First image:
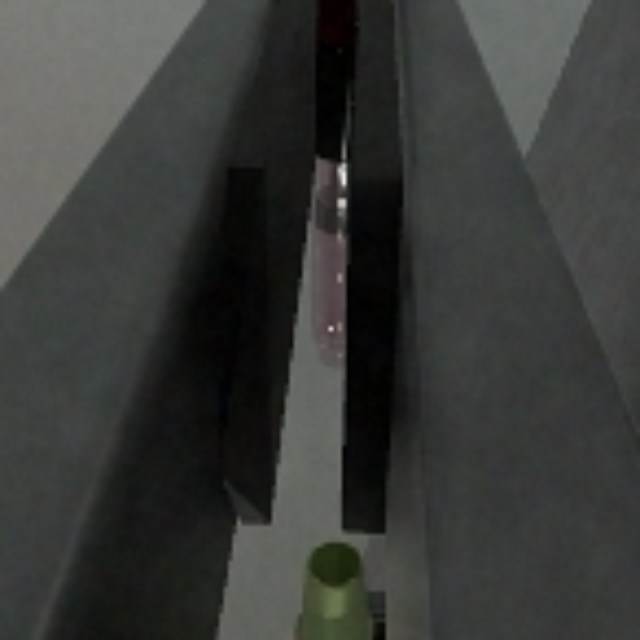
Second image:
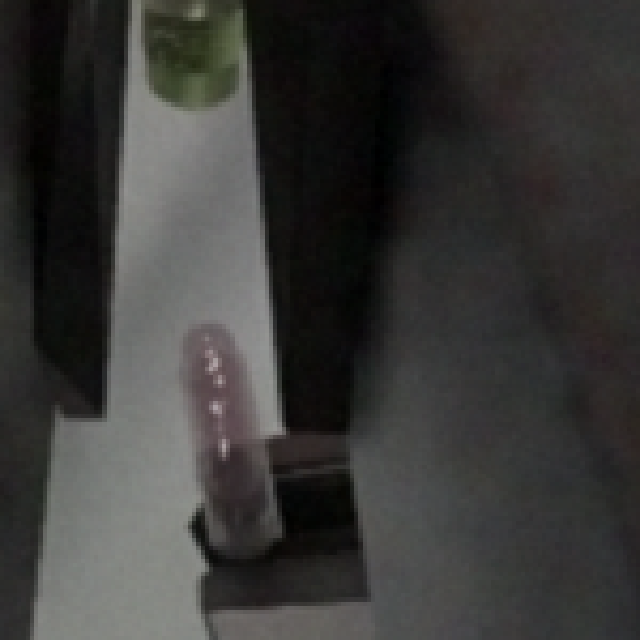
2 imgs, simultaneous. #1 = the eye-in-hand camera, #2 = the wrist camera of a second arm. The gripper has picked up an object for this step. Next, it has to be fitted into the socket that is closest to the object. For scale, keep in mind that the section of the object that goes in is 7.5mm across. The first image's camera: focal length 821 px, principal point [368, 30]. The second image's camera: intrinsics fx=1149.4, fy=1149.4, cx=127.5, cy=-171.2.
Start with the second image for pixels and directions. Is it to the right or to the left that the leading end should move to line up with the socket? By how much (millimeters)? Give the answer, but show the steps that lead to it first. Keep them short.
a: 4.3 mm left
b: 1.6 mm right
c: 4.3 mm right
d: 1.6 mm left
Leading end at [208, 344], socket at [193, 81]
Gap along the axis ≈ 32.4 mm
Pushed straight in, it lands at [211, 82]
Its miss has a component of 17.7 px to the right
Scale that way ≈ 11.22 px/mm
Offset = 17.7 / 11.22 = 1.6 mm
Answer: d

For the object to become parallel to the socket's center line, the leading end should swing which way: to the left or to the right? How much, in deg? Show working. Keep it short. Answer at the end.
Leading end at [208, 344]
30 mm back along its center line: [246, 540]
If it were straight, that would be at [205, 538]
The difference has a component of 40.9 px to the right
At about 9.01 px/mm, that's 40.9 / 9.01 = 4.5 mm
Its tail end leans asin(4.5 / 30) = 9° that way, so its leading end points to the left
Answer: 9 degrees right
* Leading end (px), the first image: [337, 354]
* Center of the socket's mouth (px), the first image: [334, 563]
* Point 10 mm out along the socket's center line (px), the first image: [335, 499]
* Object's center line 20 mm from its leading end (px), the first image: [340, 218]
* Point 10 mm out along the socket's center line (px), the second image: [193, 169]
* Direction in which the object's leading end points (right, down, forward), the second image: [-0.17, -0.90, -0.39]
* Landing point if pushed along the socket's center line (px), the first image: [335, 572]
